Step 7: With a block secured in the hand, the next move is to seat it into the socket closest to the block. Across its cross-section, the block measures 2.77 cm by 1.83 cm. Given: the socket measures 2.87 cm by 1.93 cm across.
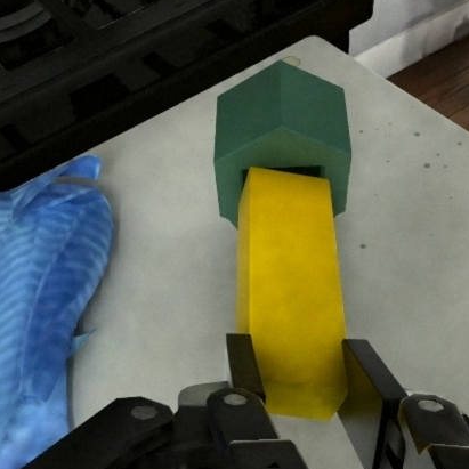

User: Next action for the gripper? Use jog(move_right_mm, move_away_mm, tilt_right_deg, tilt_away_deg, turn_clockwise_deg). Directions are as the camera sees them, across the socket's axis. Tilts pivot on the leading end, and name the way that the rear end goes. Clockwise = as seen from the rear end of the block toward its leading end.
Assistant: jog(-0.2, 0.3, 0, 3, -16)
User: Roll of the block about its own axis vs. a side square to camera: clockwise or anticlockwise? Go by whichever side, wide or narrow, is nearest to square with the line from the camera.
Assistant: clockwise
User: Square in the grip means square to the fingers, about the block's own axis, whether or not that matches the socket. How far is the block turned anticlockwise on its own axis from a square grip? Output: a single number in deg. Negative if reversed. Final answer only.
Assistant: -7
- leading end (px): (282, 191)
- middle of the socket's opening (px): (281, 188)
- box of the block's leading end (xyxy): [238, 164, 329, 216]
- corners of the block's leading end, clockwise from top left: (249, 164), (329, 178), (313, 216), (238, 204)
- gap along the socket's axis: 2.0 mm
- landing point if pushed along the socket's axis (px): (282, 187)
